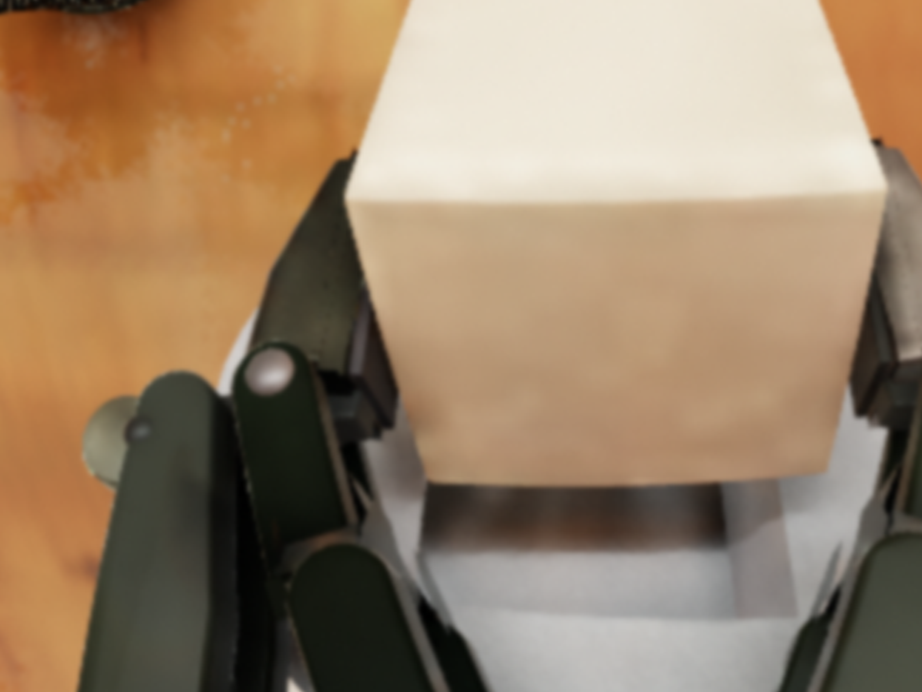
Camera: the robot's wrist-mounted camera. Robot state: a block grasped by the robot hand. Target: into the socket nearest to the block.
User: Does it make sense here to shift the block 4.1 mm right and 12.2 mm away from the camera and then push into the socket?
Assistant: Not yet. That move goes the wrong way. Tilt the block's tail end 13° right, pivoting on its leading end. Move the block 4.1 mm right and 12.2 mm toward the camera. Then guide it straight in.
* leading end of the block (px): (623, 327)
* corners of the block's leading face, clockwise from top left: (470, 203), (770, 197), (828, 474), (427, 484)
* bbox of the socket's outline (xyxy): [411, 282, 799, 617]
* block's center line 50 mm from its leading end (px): (615, 89)
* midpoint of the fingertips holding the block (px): (617, 142)
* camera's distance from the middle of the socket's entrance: 17.2 cm
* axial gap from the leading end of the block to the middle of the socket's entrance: 18.5 mm
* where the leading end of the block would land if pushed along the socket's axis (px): (603, 386)
